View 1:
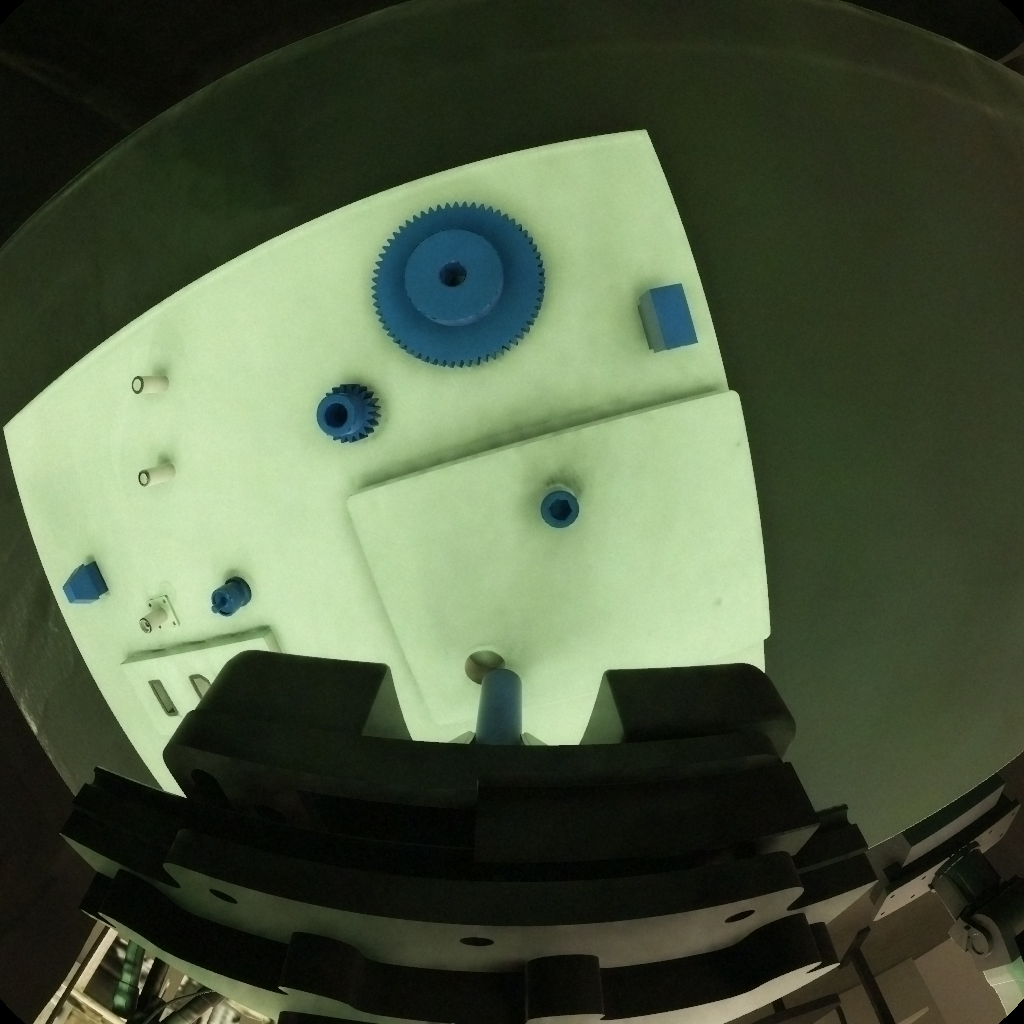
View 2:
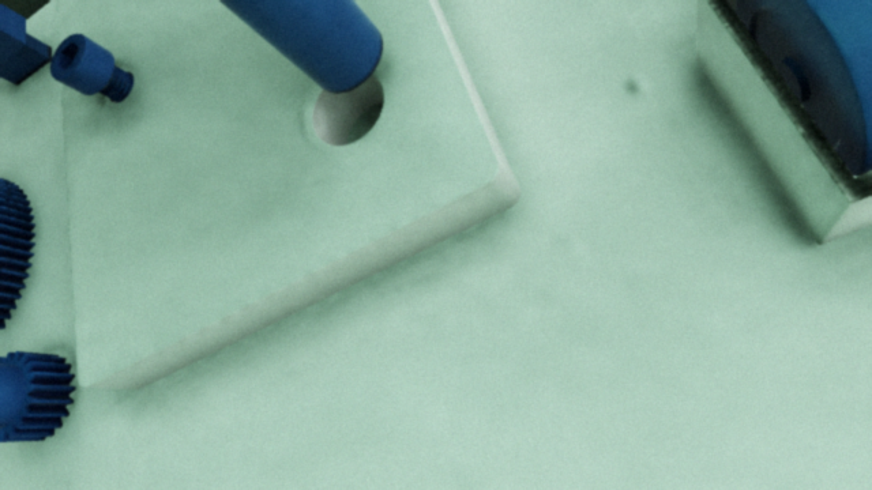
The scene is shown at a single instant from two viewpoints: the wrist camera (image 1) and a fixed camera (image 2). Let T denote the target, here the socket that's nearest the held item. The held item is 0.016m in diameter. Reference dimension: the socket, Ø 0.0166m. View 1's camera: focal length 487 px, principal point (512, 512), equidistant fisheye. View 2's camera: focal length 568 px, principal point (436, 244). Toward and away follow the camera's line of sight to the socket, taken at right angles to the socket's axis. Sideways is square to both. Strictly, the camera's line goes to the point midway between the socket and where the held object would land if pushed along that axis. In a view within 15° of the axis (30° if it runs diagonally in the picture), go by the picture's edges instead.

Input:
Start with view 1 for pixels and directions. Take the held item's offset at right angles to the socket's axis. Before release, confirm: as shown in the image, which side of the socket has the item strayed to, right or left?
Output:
Right
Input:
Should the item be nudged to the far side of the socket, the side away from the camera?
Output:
No
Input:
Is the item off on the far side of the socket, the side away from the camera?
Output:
Yes
